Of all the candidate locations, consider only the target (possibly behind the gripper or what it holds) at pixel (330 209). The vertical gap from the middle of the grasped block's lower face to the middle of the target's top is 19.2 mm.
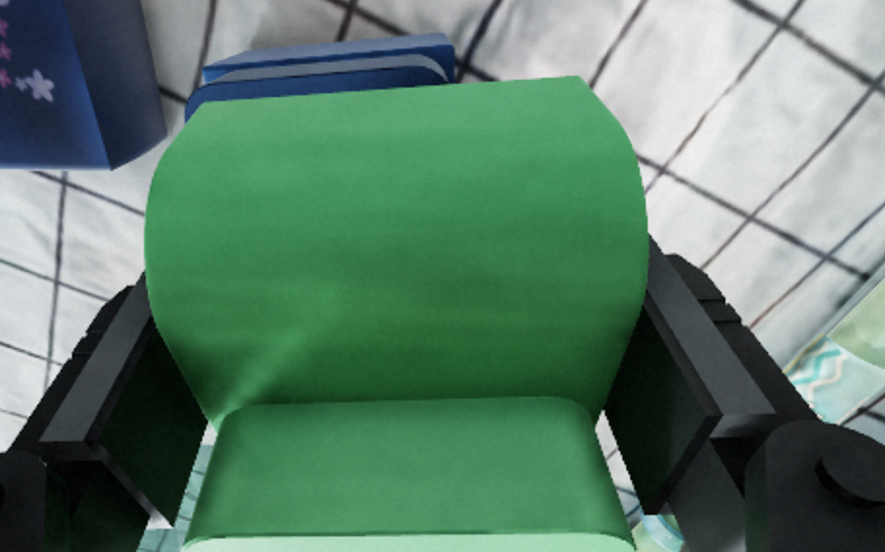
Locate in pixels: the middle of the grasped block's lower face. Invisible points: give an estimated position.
x=396, y=244
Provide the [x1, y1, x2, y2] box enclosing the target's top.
[171, 60, 456, 316]
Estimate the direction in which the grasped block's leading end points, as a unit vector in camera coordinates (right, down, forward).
[0.02, -0.67, 0.74]
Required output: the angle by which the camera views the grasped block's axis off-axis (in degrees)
36
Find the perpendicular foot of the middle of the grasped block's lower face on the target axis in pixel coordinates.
x=316, y=244
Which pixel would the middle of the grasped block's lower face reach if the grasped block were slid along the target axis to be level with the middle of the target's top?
x=399, y=208
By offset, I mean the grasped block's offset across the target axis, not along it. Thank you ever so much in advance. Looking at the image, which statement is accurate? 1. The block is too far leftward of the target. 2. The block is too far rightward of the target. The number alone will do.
2
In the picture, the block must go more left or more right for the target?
More left
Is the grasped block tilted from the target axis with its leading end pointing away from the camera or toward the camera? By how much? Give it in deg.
9 degrees toward
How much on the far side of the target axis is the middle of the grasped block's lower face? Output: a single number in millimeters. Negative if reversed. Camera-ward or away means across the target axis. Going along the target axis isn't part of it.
-4.2
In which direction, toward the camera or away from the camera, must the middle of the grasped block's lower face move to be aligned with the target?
Away
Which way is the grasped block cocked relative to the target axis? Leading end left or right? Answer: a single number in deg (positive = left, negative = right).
+4
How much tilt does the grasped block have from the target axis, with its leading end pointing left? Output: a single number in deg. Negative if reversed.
+4
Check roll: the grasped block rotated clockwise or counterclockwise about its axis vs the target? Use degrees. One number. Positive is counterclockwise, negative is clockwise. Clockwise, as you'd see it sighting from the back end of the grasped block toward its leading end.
-1
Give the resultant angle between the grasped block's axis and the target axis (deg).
10
